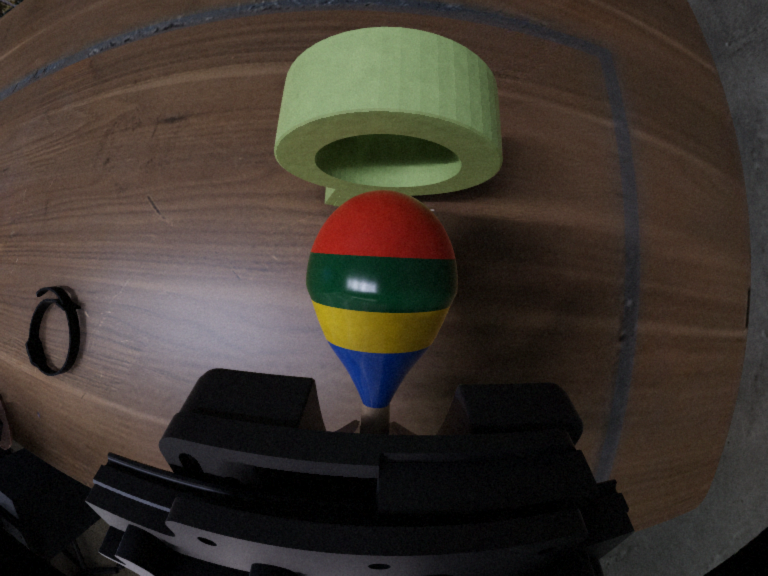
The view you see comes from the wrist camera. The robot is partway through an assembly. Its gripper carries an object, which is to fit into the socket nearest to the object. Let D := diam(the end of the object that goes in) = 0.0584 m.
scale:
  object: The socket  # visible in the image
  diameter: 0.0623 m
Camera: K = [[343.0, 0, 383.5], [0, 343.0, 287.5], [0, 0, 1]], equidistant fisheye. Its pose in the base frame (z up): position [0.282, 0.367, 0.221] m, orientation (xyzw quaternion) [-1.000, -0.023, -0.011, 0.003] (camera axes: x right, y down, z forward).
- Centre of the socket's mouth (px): [387, 165]
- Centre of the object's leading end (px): [386, 190]
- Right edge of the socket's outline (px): [459, 170]
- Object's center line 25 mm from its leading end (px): [383, 254]
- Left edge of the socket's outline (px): [315, 164]
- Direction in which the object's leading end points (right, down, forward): [0.05, -0.99, -0.12]
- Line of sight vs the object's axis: 81 deg
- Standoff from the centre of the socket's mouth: 14.3 mm
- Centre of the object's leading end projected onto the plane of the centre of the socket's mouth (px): [388, 157]
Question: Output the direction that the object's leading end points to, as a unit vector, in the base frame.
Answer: [0.00, 0.99, 0.13]
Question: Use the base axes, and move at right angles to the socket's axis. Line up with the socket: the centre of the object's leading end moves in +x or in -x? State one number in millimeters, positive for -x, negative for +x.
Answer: -0.3
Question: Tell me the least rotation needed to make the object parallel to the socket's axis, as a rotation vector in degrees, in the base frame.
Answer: [-7, 0, 0]
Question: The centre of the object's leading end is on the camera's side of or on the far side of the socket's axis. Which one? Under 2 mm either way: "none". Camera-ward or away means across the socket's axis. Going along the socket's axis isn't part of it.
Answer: Camera's side
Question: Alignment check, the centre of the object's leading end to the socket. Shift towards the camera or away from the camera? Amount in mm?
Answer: 9.5 mm away
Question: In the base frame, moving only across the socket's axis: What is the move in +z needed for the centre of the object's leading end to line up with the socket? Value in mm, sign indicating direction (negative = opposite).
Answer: -9.5
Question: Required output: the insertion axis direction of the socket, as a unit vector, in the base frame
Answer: [0.00, 1.00, 0.00]
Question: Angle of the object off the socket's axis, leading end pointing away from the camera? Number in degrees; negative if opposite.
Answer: -7
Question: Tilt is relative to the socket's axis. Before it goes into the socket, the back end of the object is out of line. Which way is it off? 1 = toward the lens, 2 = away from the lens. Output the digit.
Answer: 2
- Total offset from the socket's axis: 9.5 mm
